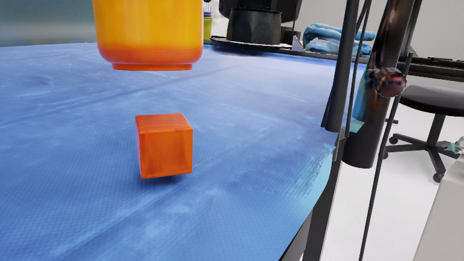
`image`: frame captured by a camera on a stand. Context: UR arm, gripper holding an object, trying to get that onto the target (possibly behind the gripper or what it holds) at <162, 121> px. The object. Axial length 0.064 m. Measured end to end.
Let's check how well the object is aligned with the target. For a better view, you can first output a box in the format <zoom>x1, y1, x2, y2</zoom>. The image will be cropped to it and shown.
<zoom>60, 0, 270, 210</zoom>
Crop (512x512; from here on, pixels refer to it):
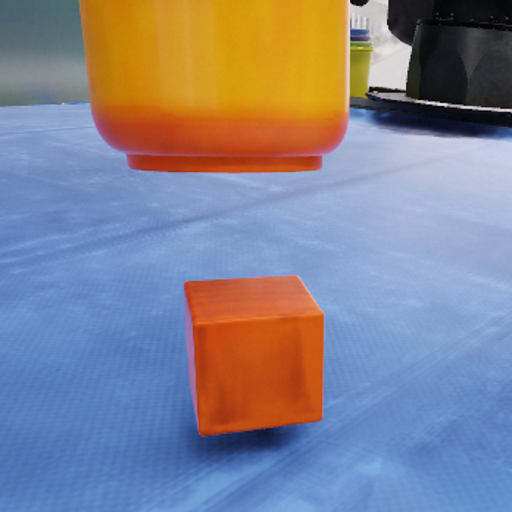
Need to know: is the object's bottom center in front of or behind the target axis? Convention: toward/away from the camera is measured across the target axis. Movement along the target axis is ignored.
behind
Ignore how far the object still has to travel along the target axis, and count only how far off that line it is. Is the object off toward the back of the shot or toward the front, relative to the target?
Toward the back
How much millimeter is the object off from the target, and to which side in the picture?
4 mm to the left
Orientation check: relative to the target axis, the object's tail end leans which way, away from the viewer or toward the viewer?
away
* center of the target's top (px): [251, 295]
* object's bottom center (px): [228, 168]
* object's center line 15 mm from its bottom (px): [224, 91]
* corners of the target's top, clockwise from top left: [181, 280], [299, 273], [326, 312], [191, 322]
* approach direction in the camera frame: [-0.06, 0.93, 0.36]
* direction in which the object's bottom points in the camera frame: [-0.02, 0.97, 0.24]
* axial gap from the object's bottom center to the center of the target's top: 25 mm
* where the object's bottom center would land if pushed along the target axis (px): [232, 283]
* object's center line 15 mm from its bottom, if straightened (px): [225, 91]
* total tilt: 8°
